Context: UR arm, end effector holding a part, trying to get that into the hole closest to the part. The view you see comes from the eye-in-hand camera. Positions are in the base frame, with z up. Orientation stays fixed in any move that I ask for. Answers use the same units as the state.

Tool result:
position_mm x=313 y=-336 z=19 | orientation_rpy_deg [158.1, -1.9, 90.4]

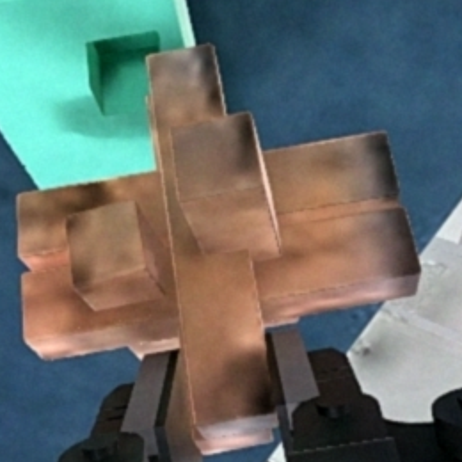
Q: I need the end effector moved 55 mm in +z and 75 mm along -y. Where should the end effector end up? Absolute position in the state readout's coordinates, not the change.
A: x=313 y=-411 z=74
